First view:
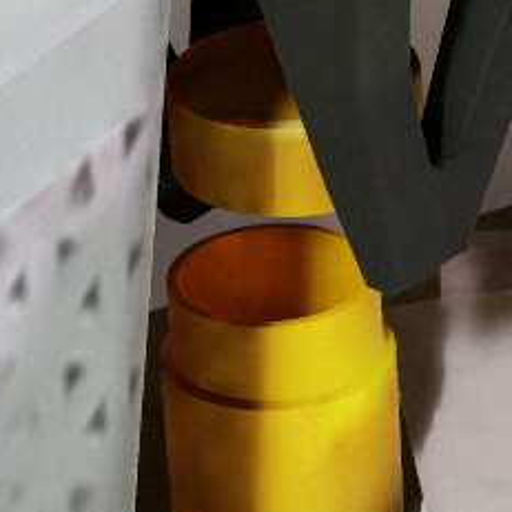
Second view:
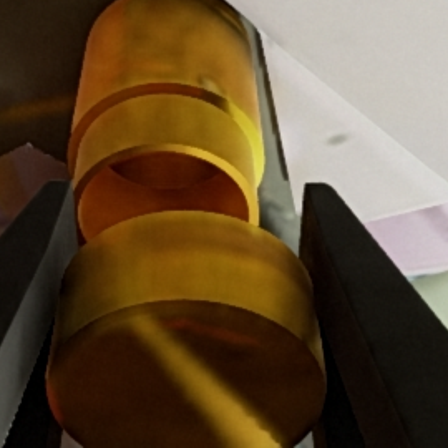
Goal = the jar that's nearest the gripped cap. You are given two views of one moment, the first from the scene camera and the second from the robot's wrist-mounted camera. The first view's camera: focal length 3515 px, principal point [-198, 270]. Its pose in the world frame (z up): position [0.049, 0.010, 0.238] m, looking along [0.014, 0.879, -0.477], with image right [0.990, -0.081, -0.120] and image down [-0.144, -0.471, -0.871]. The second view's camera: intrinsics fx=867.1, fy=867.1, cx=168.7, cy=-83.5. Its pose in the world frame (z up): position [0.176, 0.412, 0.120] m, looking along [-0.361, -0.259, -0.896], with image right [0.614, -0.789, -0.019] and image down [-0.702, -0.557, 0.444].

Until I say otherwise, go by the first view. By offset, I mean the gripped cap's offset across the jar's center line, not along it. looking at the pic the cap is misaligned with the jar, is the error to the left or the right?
to the right
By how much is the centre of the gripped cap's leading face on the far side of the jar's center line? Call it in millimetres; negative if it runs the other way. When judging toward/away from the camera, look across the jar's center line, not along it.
-0.2
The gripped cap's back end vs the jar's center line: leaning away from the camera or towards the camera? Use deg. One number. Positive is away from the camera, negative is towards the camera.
-0.2
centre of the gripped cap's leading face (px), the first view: [298, 156]
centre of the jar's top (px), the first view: [272, 273]
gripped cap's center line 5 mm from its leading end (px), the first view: [295, 116]
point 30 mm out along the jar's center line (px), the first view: [257, 39]
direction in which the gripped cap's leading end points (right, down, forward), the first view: [0.13, 0.87, 0.48]
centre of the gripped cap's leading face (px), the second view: [186, 304]
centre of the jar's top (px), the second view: [163, 217]
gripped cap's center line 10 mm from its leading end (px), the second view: [185, 388]
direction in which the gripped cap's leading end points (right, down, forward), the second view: [0.03, -0.45, 0.89]
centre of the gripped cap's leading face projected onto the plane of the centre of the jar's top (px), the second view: [186, 203]
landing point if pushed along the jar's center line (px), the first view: [305, 272]
